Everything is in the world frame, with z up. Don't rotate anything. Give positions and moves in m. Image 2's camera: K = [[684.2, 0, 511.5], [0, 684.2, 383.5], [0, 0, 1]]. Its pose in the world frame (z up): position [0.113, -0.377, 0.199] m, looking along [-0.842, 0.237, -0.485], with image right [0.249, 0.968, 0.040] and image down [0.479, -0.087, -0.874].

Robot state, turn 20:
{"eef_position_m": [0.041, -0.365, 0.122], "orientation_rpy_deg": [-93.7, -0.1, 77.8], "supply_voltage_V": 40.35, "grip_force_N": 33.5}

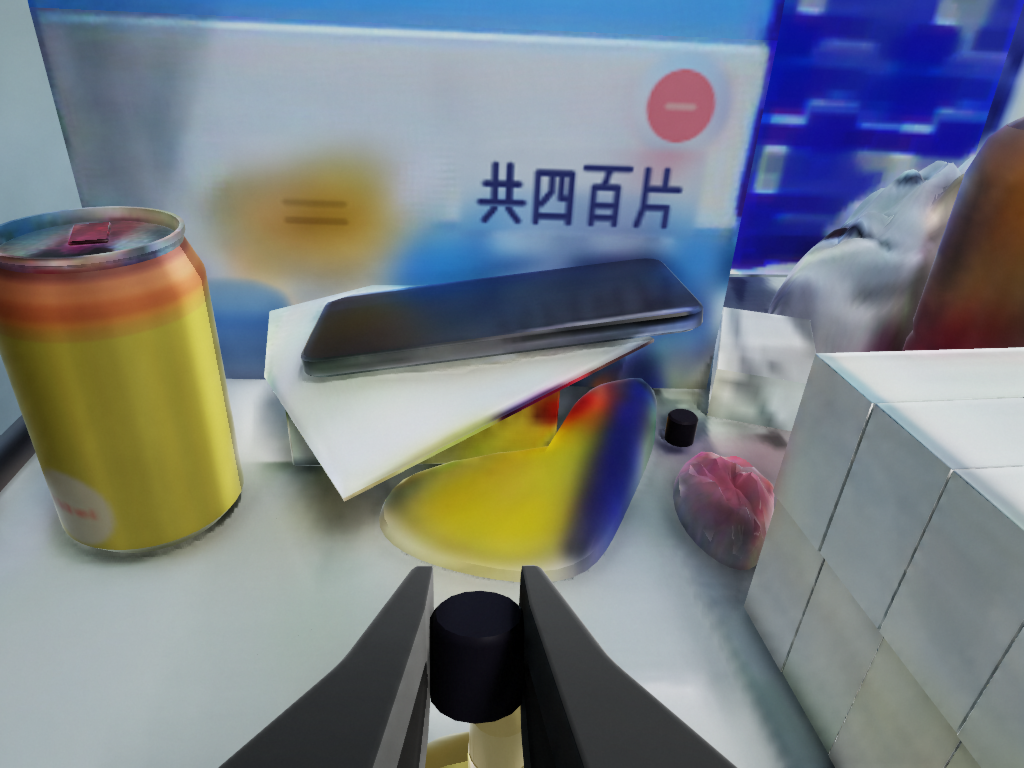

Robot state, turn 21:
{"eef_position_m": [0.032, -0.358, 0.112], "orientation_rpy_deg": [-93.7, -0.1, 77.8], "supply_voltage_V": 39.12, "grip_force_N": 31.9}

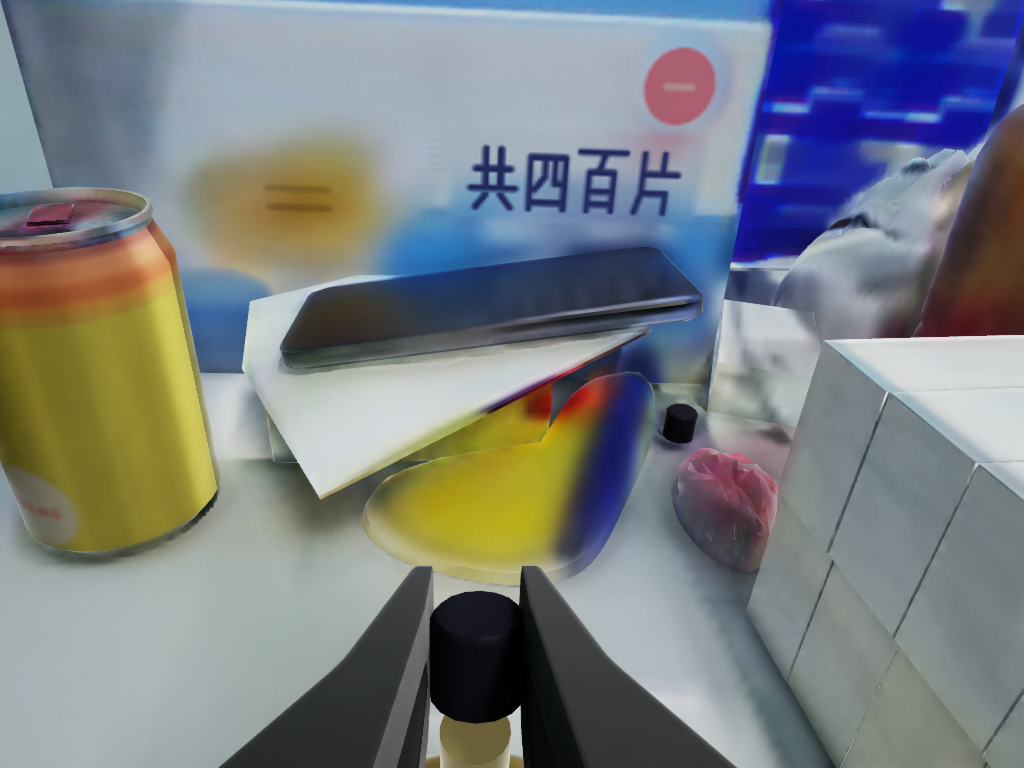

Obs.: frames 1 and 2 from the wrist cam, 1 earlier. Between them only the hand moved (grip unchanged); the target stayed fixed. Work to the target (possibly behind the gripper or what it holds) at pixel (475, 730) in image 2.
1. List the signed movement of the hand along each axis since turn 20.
[-0.009, 0.007, -0.010]
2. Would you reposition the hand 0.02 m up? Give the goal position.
[0.032, -0.358, 0.132]
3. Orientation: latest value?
[-93.7, -0.1, 77.8]
